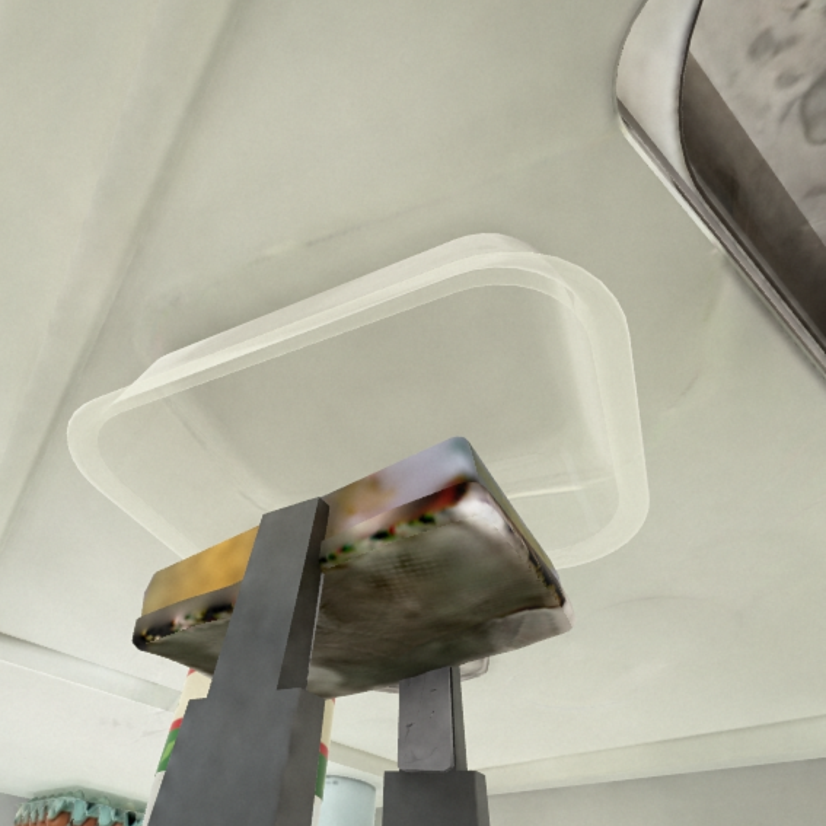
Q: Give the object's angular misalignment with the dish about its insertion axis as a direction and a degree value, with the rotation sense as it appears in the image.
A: anticlockwise 6 deg

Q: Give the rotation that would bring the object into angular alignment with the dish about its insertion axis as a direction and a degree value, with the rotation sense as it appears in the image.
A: clockwise 6 deg

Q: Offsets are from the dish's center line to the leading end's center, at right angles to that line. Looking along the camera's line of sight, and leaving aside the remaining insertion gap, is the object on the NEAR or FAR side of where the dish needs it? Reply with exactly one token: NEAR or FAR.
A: NEAR

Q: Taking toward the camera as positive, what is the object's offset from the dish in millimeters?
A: 15.8 mm

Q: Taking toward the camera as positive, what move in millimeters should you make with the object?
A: -15.8 mm

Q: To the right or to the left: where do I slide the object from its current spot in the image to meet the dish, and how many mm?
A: To the left, 4.5 mm

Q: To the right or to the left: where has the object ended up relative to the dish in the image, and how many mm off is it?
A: To the right, 4.5 mm

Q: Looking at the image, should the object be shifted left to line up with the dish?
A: Yes

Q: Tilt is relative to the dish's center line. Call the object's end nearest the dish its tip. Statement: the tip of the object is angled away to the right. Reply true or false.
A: false

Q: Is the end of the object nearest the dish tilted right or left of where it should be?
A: left

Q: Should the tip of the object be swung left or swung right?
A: It should be swung right.
